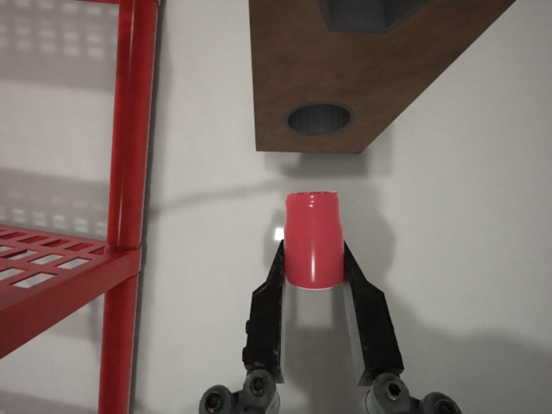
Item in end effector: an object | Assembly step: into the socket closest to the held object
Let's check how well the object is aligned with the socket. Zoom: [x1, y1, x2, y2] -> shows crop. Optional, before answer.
[150, 100, 420, 370]
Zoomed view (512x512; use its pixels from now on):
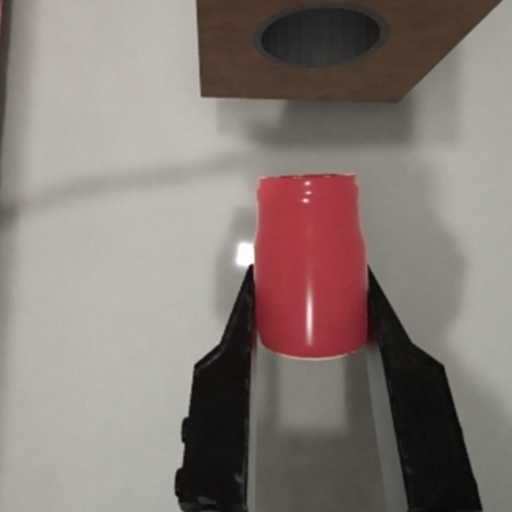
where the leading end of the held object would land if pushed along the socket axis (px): (304, 46)
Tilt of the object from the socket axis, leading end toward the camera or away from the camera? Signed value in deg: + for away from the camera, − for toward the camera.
-14
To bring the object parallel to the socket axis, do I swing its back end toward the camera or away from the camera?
toward
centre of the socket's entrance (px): (319, 39)
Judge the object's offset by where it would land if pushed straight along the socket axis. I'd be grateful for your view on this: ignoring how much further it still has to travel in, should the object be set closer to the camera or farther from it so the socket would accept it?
closer
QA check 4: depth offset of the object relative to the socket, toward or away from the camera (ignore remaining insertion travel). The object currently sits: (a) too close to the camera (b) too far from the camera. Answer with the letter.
b
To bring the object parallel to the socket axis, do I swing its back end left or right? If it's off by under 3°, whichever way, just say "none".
none
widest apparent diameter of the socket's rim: 120 px
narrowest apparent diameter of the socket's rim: 56 px
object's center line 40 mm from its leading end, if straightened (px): (308, 345)
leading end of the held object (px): (306, 175)
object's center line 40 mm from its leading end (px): (312, 336)
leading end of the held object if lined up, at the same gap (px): (322, 172)
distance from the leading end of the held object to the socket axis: 5.0 mm
